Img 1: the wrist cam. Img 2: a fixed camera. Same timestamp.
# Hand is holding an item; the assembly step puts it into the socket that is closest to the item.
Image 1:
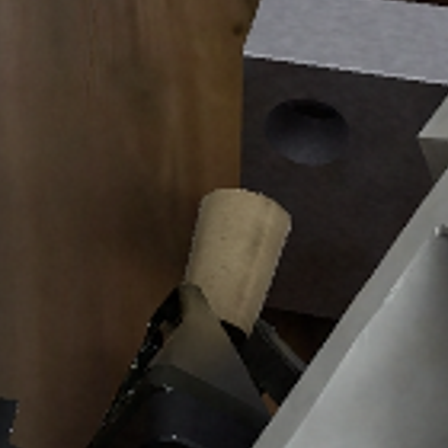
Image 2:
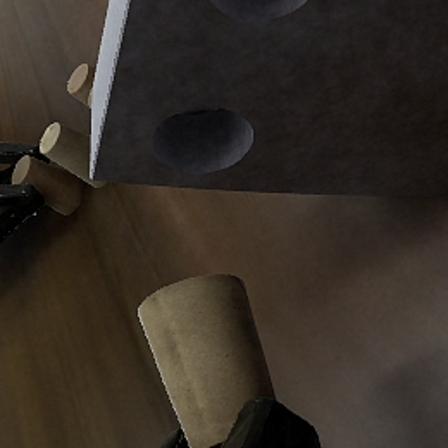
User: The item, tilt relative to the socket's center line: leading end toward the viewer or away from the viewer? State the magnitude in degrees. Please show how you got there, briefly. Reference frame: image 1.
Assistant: If it were straight, the item would be seen about 48° from end-on
It's seen about 60° from end-on
Its back end leans 60 - 48 = 12° away from the viewer, so its leading end points toward the viewer
So: 12° toward
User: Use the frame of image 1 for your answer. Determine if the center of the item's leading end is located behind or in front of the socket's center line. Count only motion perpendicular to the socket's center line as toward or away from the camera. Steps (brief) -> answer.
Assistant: Image 1: leading end at [245, 214], socket at [307, 132]
Image 2: leading end at [191, 299], socket at [202, 142]
Let g be the gap along the axis, d the offset away from image 1's camera, and s the offset to the right in image 1
s ≈ -9.0 mm
In image 1 it looks 21.2 mm out along the axis: 0.68 g + 0.73 d + 0.02 s = 21.2
In image 2 it looks -6.0 mm across the axis (right is positive): 0.89 d + 0.45 s = -6.0
Solving: g = 33.8 mm, d = -2.2 mm
So: in front
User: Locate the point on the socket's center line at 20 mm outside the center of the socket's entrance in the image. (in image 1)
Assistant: [292, 188]
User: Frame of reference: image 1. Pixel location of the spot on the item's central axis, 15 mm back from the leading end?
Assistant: [229, 270]
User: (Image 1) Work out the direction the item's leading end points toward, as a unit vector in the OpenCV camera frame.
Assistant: [0.25, -0.84, 0.48]
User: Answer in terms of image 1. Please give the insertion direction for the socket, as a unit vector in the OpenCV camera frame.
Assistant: [0.22, -0.73, 0.65]
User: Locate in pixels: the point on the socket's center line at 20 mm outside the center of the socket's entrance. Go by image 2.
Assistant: [212, 218]
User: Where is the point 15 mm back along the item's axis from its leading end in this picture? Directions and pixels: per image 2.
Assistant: [214, 368]
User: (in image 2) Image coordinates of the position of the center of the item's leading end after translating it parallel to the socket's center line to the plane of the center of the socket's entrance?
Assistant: [178, 165]
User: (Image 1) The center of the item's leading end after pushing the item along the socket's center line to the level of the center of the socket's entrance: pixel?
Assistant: [274, 117]
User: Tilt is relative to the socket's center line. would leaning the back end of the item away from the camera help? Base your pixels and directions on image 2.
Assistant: no
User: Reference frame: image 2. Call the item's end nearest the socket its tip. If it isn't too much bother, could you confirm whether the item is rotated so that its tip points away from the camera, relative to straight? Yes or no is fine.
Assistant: No
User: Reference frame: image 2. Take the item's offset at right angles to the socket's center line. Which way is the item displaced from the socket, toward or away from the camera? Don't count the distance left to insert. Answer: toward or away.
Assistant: away
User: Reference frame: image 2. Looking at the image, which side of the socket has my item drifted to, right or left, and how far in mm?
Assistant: Left, 5.8 mm
